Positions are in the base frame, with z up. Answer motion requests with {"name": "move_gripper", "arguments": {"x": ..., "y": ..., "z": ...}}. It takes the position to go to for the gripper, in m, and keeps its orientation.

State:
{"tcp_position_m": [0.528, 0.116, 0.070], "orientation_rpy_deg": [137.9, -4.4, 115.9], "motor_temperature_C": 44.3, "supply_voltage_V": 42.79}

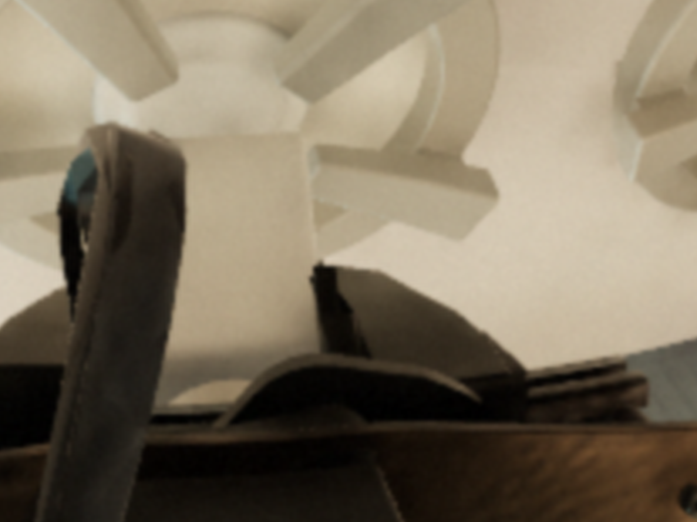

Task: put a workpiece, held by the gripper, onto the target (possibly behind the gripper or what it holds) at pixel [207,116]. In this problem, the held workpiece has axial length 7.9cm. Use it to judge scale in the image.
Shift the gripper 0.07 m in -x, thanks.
{"name": "move_gripper", "arguments": {"x": 0.458, "y": 0.116, "z": 0.070}}
